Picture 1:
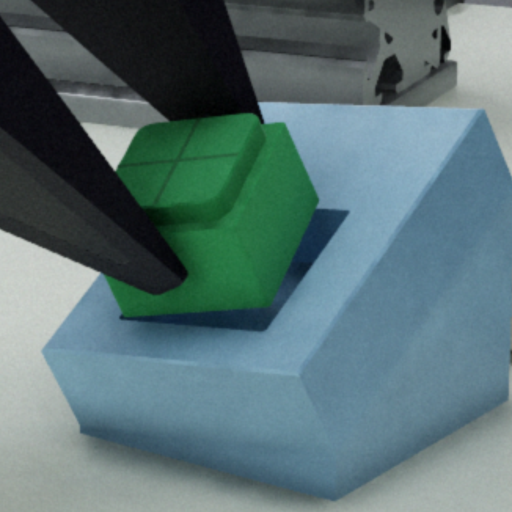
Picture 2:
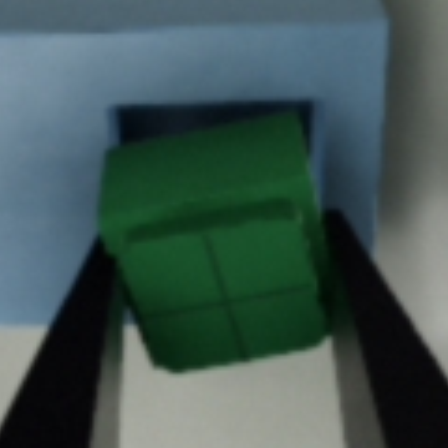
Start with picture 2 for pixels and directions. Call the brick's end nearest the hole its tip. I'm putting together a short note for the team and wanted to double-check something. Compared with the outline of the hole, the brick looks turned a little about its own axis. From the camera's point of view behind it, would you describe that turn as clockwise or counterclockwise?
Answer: Counterclockwise

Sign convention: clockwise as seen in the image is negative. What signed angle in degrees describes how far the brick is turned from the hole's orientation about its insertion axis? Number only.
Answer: 11

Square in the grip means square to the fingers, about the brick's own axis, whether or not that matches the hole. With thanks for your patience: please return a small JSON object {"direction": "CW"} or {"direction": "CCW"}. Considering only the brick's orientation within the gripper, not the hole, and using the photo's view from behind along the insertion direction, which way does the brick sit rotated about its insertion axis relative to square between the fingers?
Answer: {"direction": "CCW"}

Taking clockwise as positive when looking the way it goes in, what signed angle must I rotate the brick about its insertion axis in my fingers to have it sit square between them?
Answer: 13°

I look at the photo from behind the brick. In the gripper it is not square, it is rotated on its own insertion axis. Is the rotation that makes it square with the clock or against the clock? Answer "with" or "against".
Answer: with

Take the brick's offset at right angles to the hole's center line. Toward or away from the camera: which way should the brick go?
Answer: Toward the camera

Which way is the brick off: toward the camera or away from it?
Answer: Away from the camera, 1.7 mm.
